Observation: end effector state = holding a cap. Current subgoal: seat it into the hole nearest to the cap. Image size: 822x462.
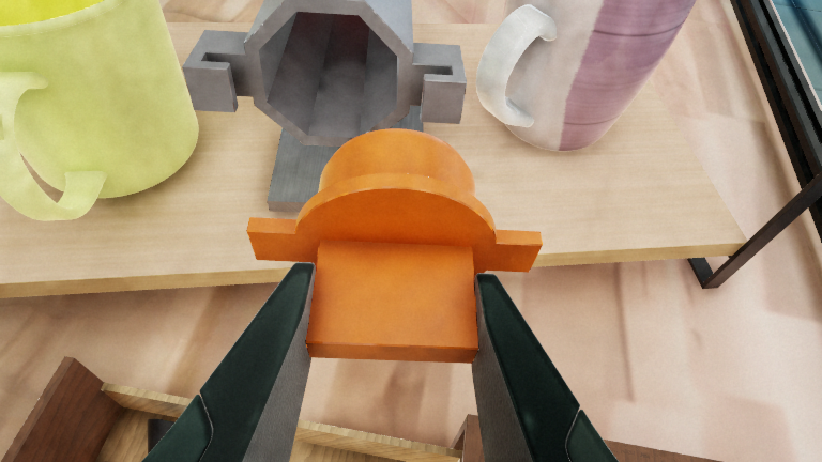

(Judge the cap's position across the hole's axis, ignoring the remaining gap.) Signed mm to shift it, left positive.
20.6 mm

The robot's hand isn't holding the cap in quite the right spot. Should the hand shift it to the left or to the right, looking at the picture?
It should shift it to the left.

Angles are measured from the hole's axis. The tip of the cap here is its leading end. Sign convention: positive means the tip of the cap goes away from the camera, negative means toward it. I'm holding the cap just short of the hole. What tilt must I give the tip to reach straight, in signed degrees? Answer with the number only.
9

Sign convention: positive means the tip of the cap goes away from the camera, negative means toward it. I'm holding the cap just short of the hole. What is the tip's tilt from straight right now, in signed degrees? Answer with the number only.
-9

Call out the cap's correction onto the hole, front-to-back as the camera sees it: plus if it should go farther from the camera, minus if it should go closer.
-3.3 mm

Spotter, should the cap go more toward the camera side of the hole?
Yes
